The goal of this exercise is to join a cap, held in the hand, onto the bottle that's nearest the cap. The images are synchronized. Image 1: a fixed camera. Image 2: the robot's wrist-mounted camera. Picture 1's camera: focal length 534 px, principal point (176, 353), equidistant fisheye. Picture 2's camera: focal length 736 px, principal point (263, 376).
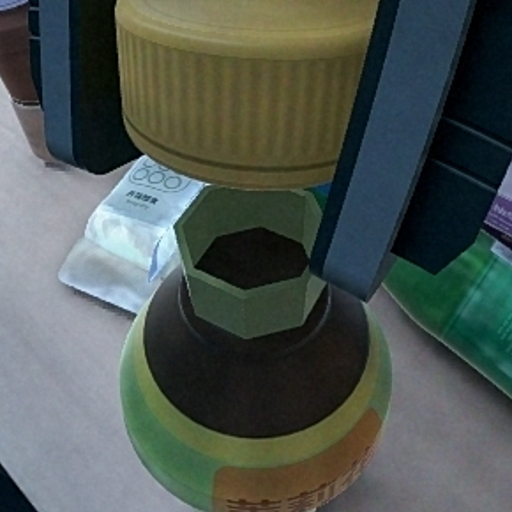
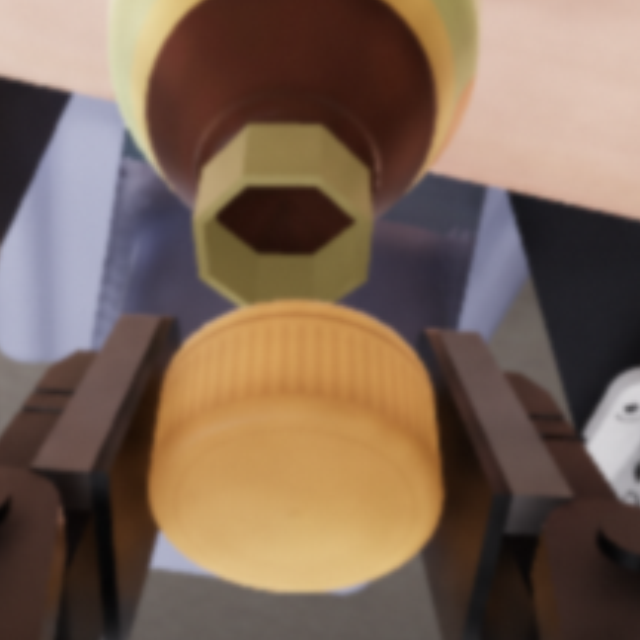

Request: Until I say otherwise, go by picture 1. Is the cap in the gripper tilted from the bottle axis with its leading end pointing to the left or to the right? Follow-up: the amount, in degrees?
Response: left, 4 degrees
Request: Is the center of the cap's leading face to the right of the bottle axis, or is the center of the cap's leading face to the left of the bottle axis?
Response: right
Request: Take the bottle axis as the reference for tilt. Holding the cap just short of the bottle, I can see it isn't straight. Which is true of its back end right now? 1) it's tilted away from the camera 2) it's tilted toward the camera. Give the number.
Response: 1
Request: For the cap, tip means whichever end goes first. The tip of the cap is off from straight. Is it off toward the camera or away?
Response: toward
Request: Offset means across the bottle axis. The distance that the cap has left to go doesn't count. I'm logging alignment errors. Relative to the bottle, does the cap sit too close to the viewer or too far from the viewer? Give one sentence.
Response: It sits too close to the viewer.
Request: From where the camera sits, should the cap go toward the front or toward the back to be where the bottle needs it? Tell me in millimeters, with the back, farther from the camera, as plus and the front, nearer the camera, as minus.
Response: +3.0 mm
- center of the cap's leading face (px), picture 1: (256, 113)
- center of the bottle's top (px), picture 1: (252, 230)
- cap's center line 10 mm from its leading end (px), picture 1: (258, 39)
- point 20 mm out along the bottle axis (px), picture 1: (247, 137)
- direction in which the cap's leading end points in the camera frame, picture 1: [0.07, 0.54, 0.84]
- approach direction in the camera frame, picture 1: [0.14, 0.44, 0.89]
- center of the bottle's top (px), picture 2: (281, 251)
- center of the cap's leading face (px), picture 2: (296, 405)
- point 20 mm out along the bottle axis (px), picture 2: (275, 354)
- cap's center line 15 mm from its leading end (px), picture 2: (293, 504)
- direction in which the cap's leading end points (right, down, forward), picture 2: [0.05, -0.65, 0.76]
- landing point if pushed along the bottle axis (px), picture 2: (300, 262)
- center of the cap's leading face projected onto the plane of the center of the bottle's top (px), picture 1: (261, 244)
